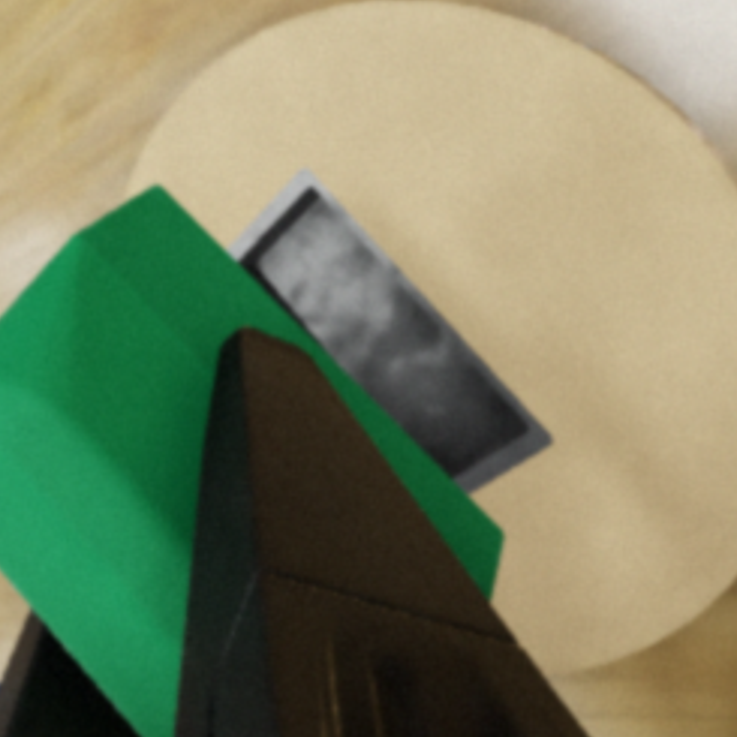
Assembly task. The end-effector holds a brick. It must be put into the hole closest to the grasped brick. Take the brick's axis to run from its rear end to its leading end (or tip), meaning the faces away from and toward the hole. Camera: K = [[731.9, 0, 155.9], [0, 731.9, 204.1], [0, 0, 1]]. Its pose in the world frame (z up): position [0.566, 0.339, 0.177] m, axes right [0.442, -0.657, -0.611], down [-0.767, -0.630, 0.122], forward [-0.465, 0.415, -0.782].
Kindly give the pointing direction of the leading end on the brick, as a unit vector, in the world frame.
[0.13, 0.20, -0.97]

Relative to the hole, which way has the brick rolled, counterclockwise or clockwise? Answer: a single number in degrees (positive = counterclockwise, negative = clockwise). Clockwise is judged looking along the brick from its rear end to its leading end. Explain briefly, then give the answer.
Across its leading end, its midline runs from (104, 246) to (419, 576)
Matched to the hole, that would run from (101, 250) to (425, 573)
So it's rolled about 2° clockwise
Final answer: -2

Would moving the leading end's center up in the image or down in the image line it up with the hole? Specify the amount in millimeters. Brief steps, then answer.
Leading end at (255, 403), hole at (359, 342)
Gap along the axis ≈ 62.5 mm
Pushed straight in, it lands at (404, 305)
Its miss has a component of 45.9 px up in the image
Scale that way ≈ 4.44 px/mm
Offset = 45.9 / 4.44 = 10.3 mm
Final answer: 10.3 mm down

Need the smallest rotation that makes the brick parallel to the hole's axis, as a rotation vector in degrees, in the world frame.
[-12, 8, 0]

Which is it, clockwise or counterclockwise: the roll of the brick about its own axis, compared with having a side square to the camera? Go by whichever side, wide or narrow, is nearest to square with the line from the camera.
Clockwise

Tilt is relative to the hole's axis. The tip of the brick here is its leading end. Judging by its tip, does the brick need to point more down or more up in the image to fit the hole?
down

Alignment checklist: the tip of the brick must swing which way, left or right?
right

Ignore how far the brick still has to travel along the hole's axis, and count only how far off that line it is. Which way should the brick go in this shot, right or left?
It should go left.

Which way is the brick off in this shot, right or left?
It's off to the right.

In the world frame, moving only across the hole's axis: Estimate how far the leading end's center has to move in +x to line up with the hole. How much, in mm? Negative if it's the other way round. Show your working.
Move right ≈ -9.4 mm, along [0.56, -0.83, 0.00]
Move down in the image ≈ 10.4 mm, along [-0.83, -0.56, 0.00]
x: -9.4 × 0.56 + 10.4 × -0.83 = -13.9 mm
Final answer: -13.9

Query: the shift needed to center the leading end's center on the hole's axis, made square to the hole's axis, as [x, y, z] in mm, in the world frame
[-13.8, 2.0, 0.0]
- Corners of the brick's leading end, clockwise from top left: (156, 179), (510, 537), (344, 608), (60, 302)
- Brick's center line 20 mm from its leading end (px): (188, 494)
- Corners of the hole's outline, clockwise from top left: (310, 184), (532, 429), (409, 506), (224, 275)
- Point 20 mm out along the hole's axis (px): (320, 369)
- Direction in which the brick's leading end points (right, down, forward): [0.52, -0.35, 0.78]
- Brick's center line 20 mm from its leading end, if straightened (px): (173, 457)
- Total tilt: 14°
